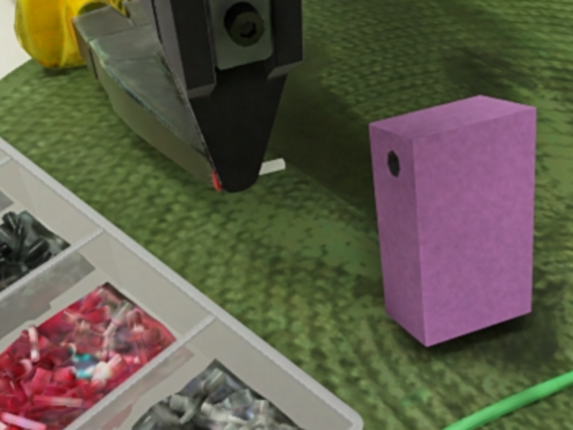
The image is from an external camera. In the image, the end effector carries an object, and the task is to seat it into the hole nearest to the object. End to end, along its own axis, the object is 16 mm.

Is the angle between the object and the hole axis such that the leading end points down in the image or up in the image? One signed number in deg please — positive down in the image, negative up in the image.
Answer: 0.4

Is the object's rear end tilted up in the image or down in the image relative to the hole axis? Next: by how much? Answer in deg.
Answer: 0.4° up

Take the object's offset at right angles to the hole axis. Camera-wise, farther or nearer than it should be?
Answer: Farther

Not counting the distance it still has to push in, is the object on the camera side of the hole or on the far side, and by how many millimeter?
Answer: On the far side, 12.3 mm.

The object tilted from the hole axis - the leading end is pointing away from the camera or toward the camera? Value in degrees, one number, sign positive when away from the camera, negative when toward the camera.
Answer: 0.5
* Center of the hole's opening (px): [393, 163]
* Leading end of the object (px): [283, 163]
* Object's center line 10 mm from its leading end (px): [239, 174]
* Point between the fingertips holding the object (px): [230, 191]
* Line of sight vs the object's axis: 72.8°
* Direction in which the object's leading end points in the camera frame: [0.93, -0.29, 0.22]
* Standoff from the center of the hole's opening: 18.9 mm
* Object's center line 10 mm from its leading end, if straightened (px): [239, 175]
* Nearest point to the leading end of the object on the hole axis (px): [308, 186]
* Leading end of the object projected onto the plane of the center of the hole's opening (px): [364, 142]
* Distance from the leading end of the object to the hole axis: 13.6 mm
